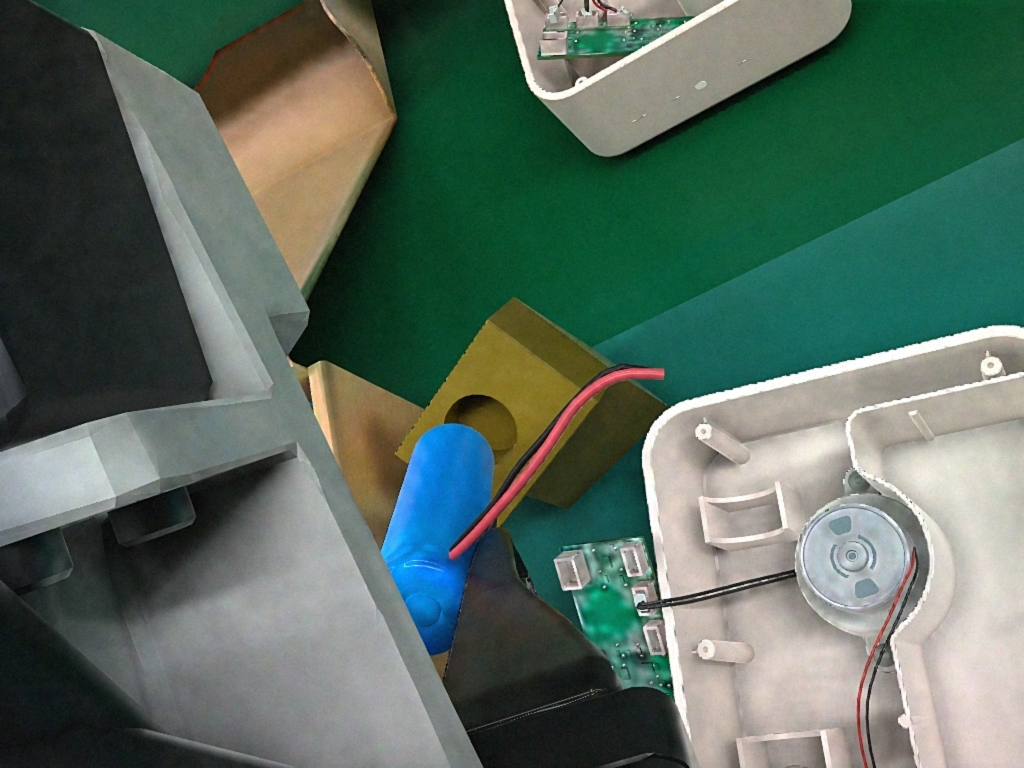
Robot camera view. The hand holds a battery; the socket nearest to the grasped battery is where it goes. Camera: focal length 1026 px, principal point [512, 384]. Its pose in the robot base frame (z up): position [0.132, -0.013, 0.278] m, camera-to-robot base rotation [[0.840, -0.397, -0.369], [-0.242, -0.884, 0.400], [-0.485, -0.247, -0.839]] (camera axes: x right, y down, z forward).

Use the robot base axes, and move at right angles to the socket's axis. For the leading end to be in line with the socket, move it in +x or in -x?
-x
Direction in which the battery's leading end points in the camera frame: [0.02, -0.30, 0.95]
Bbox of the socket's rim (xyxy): [444, 394, 517, 466]
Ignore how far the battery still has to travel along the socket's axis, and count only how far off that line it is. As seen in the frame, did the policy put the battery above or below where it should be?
Above
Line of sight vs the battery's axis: 22°
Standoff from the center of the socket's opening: 29 mm
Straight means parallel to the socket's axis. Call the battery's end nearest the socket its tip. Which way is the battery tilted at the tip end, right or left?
Left
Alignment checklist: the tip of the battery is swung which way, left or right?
left
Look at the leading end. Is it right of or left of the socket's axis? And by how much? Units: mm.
3 mm right
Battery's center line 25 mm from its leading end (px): [443, 507]
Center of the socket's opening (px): [480, 430]
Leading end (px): [453, 460]
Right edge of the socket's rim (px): [517, 434]
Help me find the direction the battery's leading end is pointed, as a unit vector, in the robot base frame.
[-0.21, 0.64, -0.74]
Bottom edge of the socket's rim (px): [480, 466]
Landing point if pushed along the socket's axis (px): [490, 417]
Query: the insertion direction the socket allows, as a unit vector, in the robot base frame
[0.00, 0.57, -0.82]
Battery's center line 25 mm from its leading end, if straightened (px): [414, 507]
